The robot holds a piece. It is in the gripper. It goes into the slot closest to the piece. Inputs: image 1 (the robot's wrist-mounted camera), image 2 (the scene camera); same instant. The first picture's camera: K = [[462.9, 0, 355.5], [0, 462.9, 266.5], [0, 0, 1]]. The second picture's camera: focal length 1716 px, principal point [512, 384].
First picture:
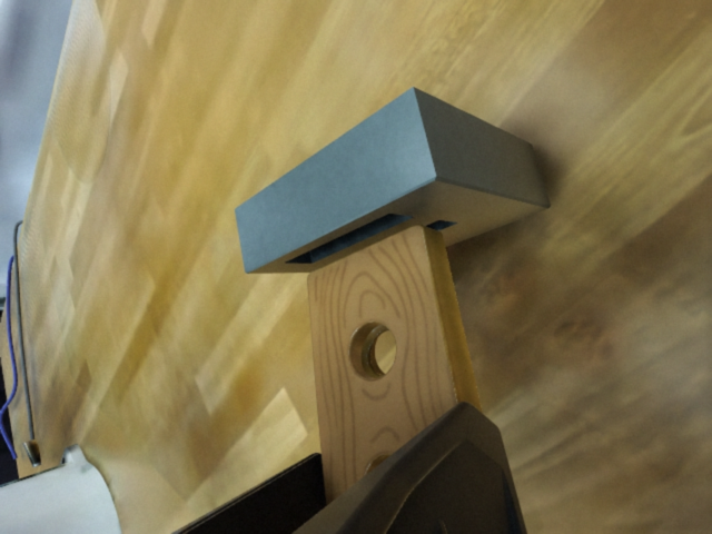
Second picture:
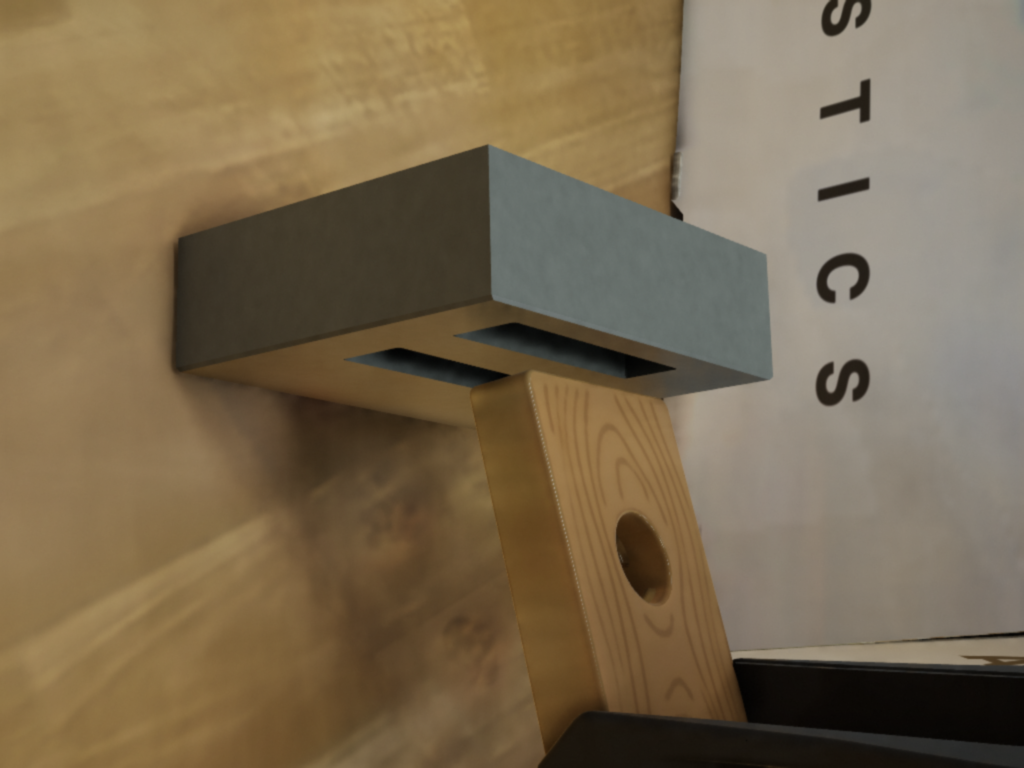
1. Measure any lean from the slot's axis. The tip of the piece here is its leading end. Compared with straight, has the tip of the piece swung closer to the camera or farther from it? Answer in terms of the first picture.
farther
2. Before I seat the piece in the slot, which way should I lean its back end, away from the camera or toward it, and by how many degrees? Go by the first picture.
Away from the camera, by 10.4 degrees.
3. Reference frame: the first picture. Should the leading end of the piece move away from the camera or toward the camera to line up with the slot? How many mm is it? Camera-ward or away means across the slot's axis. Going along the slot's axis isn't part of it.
away, 0.4 mm
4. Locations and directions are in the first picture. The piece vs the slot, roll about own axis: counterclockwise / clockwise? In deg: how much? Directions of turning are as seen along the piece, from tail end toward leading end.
clockwise, 3.9 degrees
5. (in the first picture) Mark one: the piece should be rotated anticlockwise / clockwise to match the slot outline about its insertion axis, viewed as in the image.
anticlockwise
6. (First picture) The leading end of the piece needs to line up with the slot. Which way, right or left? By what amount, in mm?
left, 5.8 mm
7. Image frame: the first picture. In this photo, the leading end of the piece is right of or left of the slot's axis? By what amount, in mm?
right, 5.8 mm
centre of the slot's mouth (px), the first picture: [344, 241]
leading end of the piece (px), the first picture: [368, 250]
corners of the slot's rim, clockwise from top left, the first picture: [283, 263], [387, 213], [415, 216], [312, 263]
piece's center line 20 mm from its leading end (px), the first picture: [379, 322]
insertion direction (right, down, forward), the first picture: [-0.21, -0.96, 0.19]
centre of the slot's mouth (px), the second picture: [572, 352]
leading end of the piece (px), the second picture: [572, 387]
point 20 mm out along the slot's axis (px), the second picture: [576, 487]
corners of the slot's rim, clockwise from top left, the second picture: [451, 335], [514, 322], [681, 368], [621, 379]
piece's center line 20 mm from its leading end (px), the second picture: [602, 516]
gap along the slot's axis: 4.0 mm
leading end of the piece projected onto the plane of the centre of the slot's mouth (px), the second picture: [572, 361]
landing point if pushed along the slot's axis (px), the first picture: [365, 236]
